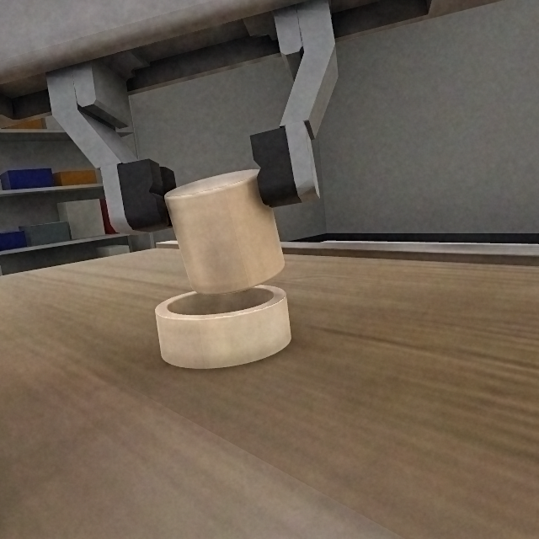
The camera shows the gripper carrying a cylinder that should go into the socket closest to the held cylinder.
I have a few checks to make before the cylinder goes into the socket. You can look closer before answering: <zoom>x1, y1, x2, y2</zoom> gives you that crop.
<zoom>90, 120, 350, 380</zoom>
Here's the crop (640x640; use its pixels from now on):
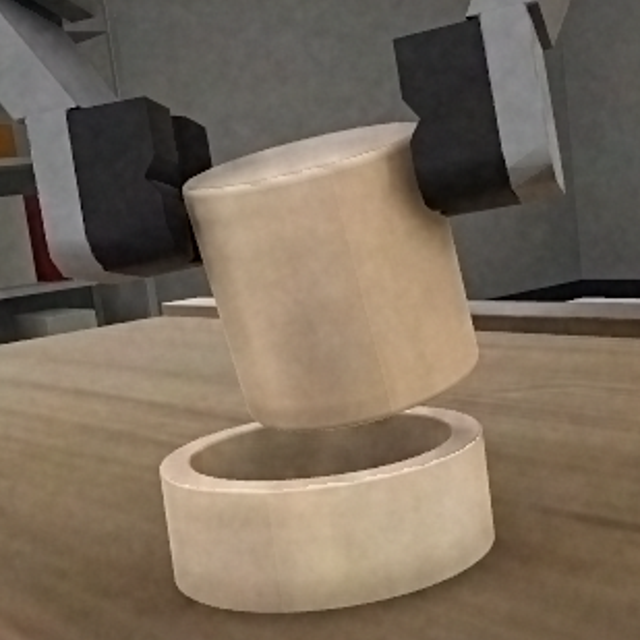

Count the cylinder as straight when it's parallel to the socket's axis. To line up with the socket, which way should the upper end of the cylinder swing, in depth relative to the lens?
Away from the lens

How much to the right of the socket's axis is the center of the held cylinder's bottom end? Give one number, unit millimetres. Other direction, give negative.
6

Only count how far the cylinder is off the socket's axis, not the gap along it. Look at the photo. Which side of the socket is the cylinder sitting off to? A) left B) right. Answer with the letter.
B

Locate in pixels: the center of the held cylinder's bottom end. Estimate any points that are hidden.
(365, 383)

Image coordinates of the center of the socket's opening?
(322, 443)

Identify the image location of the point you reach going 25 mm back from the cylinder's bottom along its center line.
(312, 186)

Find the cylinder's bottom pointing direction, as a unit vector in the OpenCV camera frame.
[0.22, 0.92, 0.32]

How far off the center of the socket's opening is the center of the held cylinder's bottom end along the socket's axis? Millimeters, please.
7 mm

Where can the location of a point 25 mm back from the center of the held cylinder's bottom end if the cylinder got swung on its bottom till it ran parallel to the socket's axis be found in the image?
(340, 179)

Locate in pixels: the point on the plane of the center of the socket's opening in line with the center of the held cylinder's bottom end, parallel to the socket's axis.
(371, 439)
